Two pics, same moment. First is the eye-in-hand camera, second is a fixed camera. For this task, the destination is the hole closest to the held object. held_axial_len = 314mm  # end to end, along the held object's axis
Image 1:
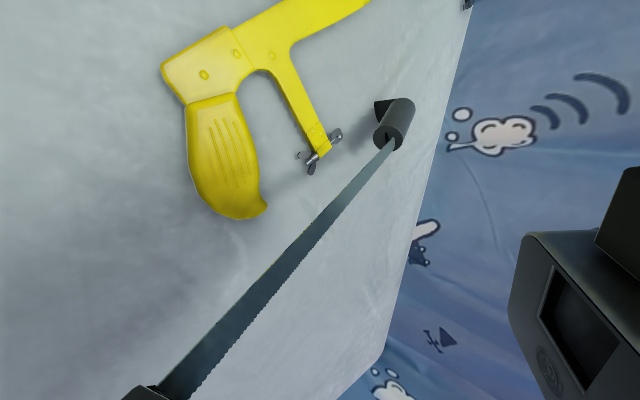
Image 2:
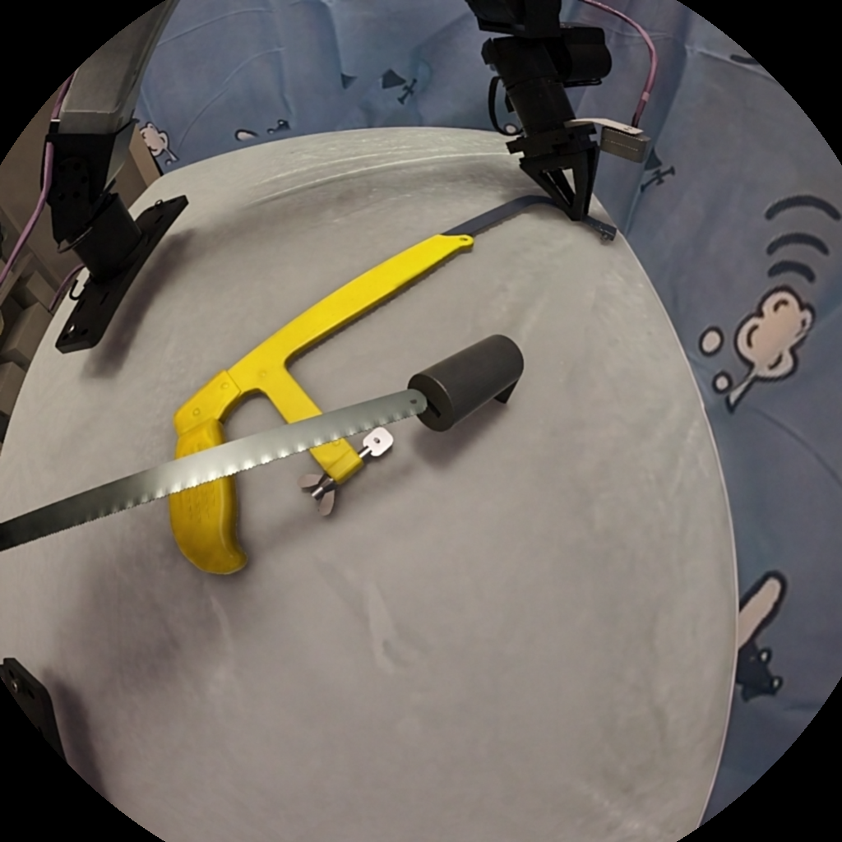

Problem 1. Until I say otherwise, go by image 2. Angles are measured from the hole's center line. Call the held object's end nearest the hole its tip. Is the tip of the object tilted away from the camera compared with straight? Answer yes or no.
no
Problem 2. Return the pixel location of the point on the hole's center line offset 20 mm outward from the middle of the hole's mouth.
(394, 425)
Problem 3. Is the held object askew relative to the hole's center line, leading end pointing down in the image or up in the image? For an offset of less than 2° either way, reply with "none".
down
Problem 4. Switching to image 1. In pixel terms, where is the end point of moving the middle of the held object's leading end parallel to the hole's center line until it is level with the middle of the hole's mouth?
(396, 138)
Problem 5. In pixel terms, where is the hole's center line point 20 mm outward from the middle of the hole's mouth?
(381, 151)
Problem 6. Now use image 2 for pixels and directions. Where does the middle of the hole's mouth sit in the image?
(429, 403)
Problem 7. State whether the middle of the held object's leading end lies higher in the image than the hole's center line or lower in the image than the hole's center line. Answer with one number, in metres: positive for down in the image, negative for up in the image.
-0.0028
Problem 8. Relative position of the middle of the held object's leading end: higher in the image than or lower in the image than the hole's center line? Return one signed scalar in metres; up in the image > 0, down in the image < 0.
0.0028
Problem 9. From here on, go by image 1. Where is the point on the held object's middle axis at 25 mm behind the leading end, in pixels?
(385, 152)
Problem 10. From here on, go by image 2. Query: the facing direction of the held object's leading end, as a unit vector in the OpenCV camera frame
[0.84, -0.28, 0.46]
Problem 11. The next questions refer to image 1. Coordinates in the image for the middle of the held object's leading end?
(394, 141)
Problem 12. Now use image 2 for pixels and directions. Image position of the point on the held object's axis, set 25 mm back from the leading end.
(369, 414)
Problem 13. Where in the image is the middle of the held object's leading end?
(425, 397)
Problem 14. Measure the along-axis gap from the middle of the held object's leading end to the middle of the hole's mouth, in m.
0.0054
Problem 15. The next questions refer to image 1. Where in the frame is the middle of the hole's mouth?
(387, 139)
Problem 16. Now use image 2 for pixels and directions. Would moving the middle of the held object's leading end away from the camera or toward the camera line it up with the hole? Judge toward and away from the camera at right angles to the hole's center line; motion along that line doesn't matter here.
away
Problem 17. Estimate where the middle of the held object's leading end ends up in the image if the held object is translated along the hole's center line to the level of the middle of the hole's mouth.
(434, 392)
